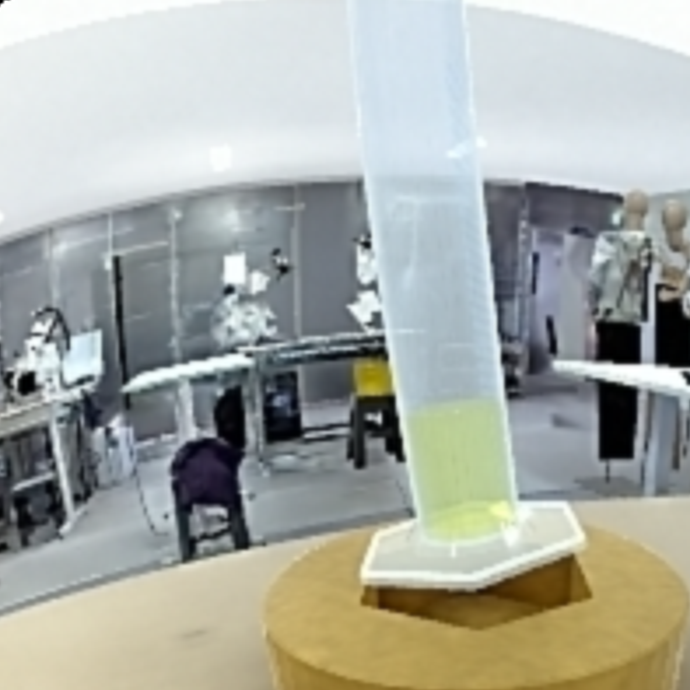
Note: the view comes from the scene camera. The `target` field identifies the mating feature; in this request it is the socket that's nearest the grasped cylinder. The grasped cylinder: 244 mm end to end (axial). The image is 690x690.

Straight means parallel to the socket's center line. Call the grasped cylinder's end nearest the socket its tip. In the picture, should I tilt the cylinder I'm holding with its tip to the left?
Yes
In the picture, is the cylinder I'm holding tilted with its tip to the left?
No
